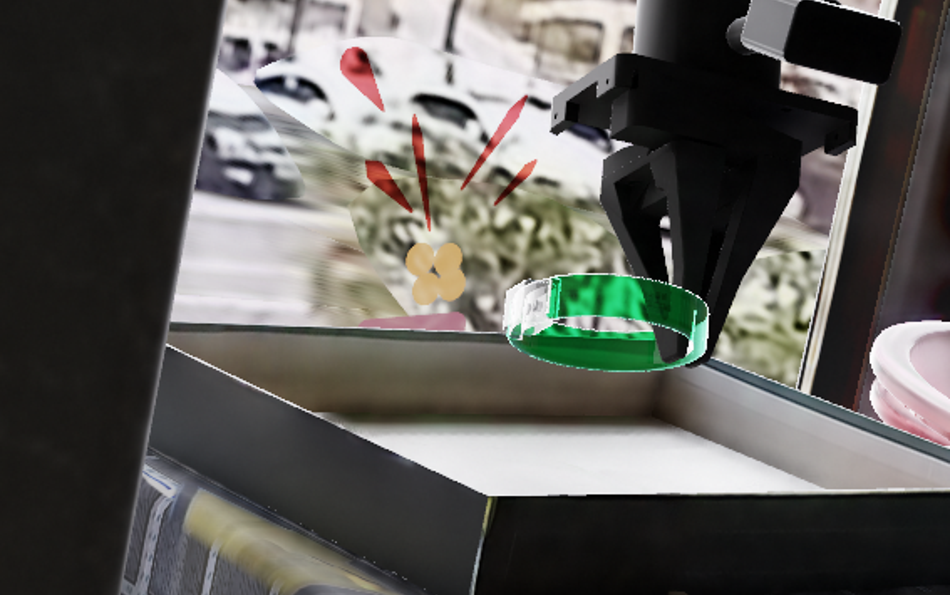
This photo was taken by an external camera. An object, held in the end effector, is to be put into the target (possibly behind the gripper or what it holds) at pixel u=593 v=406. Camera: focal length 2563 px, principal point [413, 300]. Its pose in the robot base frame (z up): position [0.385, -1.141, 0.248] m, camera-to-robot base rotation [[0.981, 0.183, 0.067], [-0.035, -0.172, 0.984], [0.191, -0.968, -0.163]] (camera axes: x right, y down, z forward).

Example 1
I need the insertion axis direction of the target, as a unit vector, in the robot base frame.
[0.00, 0.00, -1.00]
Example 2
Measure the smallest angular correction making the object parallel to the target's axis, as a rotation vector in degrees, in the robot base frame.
[26, 3, 0]
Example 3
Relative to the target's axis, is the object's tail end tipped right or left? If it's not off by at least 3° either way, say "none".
left
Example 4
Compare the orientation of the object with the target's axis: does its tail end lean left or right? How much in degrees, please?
left, 7°
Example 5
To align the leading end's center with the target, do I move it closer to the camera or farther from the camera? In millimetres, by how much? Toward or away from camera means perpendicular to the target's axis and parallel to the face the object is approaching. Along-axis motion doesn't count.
Can't tell exactly from this view: somewhere between 0.0 mm and 14.0 mm farther. A closer look or another angle would help.
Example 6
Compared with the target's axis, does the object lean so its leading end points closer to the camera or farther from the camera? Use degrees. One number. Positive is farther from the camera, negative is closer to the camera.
-25
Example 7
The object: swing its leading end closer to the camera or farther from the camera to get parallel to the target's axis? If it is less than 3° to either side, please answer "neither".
farther
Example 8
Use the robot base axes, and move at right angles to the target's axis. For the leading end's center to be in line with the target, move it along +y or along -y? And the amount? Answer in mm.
Can't tell exactly from this view: somewhere between 6.0 mm -y and 5.0 mm +y. A closer look or another angle would help.
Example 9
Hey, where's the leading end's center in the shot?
[605, 344]
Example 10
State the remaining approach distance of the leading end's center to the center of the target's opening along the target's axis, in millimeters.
24.2 mm
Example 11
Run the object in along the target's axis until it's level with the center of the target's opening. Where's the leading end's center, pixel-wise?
[592, 407]
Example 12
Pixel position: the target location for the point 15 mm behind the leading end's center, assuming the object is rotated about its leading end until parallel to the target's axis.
[613, 304]
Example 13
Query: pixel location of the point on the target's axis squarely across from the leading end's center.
[607, 343]
